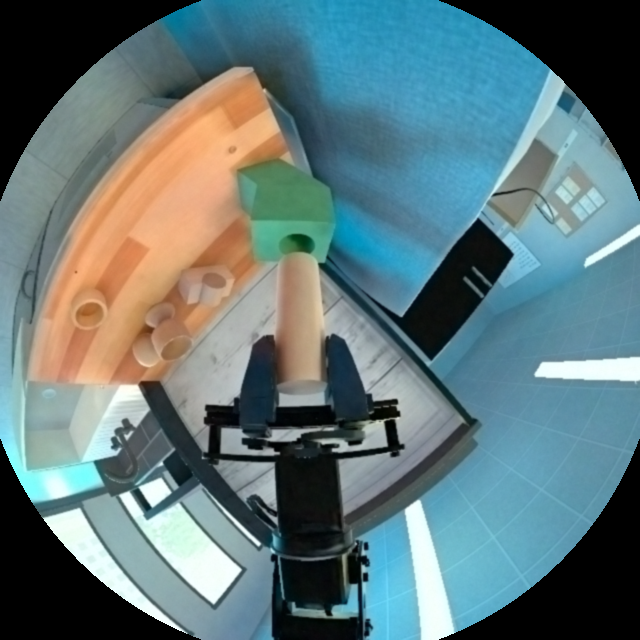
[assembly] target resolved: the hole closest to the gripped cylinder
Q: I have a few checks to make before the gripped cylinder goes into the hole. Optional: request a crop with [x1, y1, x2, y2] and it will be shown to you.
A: [130, 210, 430, 510]
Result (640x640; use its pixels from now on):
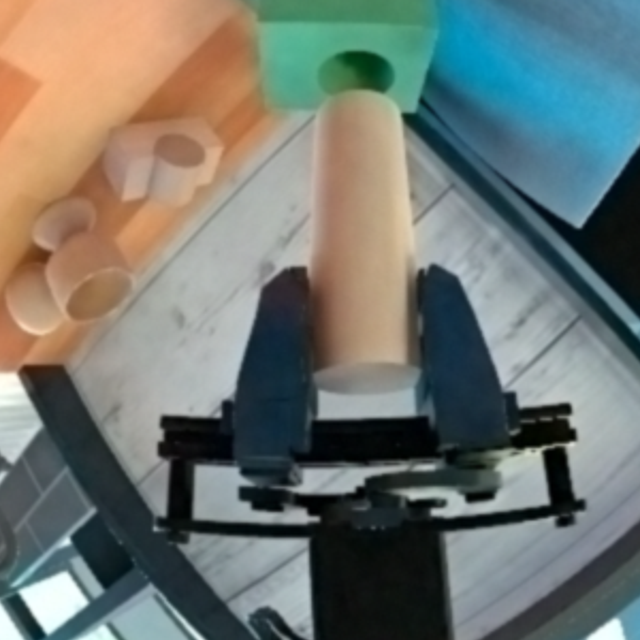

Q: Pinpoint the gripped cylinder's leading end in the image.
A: (358, 121)

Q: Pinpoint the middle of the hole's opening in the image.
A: (355, 77)

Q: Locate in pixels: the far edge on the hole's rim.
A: (356, 101)

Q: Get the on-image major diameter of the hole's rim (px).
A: 78 px

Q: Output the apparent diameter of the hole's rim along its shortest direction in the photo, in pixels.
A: 51 px

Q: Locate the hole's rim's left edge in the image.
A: (316, 78)

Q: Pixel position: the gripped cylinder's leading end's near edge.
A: (357, 89)

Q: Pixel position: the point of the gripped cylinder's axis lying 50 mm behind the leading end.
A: (362, 246)

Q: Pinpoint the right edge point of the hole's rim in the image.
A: (395, 76)

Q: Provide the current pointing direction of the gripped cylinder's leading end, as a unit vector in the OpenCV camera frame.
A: [-0.08, -0.84, 0.54]

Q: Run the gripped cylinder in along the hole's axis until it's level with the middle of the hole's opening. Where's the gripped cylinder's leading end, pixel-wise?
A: (357, 63)

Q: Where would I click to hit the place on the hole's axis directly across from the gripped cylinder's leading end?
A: (357, 134)

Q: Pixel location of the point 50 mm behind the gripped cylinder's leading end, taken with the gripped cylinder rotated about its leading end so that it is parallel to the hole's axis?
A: (362, 259)

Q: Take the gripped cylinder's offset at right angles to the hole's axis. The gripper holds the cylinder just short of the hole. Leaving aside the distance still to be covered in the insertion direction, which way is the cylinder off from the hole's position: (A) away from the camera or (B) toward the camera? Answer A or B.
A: B

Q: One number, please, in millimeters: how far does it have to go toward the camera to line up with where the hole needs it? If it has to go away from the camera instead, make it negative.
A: -8.2 mm

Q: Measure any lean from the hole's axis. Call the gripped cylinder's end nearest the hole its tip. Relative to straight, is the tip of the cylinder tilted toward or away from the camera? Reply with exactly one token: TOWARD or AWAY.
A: AWAY

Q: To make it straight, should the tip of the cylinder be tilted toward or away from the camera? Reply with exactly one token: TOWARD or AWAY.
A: TOWARD
